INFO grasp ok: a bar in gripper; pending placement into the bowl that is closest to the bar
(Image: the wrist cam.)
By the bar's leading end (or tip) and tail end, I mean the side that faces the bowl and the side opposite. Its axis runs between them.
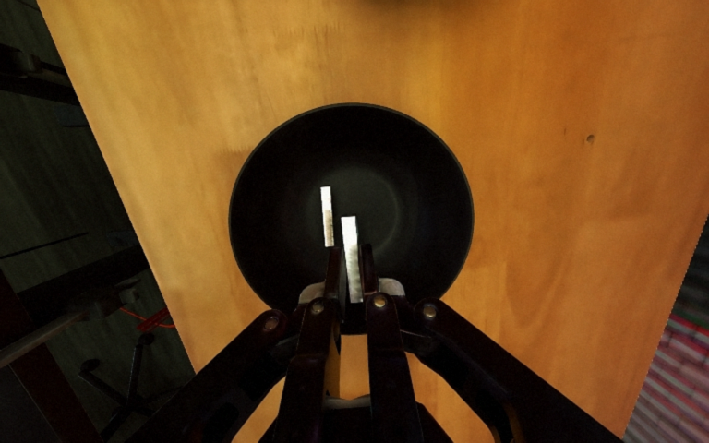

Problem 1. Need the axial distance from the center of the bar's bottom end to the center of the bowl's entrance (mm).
6.5
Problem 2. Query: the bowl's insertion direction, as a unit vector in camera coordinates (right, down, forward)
[-0.05, -0.28, 0.96]
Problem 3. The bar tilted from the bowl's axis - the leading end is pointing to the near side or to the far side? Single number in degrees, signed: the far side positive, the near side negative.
8
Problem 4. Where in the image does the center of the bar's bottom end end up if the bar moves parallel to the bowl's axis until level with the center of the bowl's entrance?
(353, 250)
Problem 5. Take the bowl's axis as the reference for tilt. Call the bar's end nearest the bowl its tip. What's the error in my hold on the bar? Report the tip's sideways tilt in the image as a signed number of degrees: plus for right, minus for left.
3°
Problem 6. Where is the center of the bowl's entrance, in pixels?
(354, 237)
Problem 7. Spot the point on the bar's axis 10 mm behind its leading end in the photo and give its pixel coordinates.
(353, 259)
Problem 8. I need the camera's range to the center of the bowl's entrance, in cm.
14.9 cm
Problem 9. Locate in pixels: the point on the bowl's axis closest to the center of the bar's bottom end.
(355, 241)
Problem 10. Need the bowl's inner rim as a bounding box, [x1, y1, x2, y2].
[231, 105, 471, 333]
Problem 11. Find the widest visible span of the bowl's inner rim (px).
240
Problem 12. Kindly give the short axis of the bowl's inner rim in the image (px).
226
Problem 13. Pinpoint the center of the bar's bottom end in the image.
(353, 254)
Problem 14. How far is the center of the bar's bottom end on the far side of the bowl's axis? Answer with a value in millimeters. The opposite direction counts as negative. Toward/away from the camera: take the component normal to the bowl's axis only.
9.5
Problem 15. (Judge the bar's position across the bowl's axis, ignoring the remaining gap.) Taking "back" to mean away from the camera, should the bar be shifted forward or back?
forward
